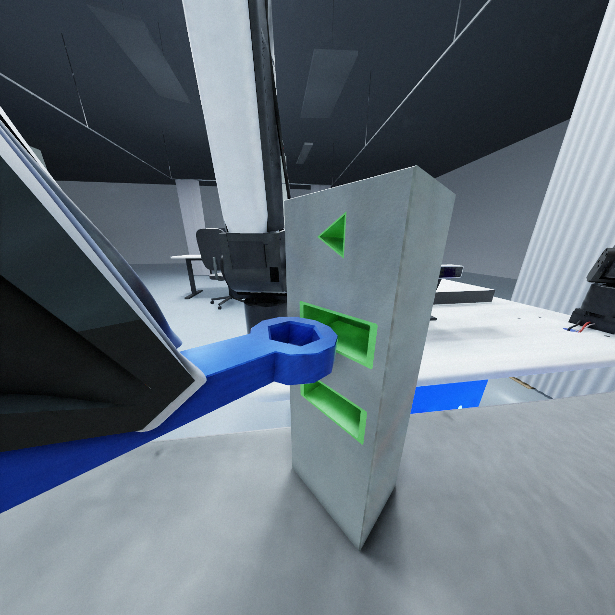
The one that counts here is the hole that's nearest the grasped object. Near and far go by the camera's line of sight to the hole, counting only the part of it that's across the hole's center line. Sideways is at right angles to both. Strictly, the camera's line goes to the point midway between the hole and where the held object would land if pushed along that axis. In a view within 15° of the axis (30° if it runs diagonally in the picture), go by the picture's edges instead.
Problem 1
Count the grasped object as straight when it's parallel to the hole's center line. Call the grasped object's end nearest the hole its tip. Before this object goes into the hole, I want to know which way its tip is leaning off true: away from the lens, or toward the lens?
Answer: Away from the lens

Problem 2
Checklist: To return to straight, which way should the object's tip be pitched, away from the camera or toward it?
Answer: The tip should be pitched 3° toward the camera.

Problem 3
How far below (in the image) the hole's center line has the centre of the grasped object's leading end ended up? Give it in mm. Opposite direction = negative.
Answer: 0.1

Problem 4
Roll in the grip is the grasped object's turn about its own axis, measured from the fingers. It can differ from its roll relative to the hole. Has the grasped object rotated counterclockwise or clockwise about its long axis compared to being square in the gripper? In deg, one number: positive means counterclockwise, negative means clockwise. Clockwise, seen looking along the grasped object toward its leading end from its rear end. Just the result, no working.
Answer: 0

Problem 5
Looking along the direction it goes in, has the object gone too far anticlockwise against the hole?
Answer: No

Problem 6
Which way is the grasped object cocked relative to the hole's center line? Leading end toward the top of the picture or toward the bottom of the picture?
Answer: Down

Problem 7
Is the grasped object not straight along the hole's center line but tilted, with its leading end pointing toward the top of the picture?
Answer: No

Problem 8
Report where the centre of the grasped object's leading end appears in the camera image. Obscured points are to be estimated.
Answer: (321, 334)

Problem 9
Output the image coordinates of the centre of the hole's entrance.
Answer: (330, 330)

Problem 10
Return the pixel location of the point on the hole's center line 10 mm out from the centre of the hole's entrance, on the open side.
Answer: (314, 337)

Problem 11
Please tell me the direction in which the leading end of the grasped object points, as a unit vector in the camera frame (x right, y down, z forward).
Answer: [0.72, -0.14, 0.68]

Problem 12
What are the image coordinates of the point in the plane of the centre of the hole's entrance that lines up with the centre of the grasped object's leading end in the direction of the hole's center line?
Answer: (330, 330)

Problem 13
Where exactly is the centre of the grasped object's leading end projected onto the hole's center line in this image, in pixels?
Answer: (321, 334)

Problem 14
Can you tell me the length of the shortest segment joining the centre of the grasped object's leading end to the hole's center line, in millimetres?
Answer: 0.2 mm
